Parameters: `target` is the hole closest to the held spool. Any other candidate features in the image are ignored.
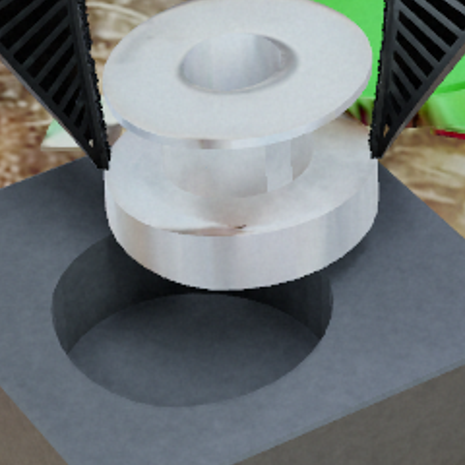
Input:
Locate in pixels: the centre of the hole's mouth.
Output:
(187, 308)
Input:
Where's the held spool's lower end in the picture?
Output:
(237, 206)
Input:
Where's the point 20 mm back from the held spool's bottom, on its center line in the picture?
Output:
(233, 115)
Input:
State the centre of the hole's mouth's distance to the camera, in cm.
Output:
60.1 cm
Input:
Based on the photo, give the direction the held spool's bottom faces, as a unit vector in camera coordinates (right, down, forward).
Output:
[0.05, 0.83, 0.55]
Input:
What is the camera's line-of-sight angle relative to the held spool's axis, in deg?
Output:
57
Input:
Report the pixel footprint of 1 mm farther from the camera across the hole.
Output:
3.5
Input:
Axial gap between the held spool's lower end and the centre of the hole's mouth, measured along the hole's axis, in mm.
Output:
4.8 mm
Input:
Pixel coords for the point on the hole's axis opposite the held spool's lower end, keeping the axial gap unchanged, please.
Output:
(185, 287)
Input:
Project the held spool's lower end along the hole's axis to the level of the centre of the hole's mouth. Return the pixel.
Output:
(238, 227)
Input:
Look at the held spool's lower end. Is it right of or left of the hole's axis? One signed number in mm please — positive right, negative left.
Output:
10.2
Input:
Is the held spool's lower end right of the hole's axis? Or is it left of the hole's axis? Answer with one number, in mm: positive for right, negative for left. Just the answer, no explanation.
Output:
10.2
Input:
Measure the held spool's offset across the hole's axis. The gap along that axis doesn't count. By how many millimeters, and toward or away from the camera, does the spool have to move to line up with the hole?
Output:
23.3 mm toward the camera.
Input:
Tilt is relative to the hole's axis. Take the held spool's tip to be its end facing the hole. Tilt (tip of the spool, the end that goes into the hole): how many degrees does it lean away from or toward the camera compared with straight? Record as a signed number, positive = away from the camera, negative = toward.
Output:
-4°
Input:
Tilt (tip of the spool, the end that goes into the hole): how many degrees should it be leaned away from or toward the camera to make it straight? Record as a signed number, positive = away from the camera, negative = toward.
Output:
4°
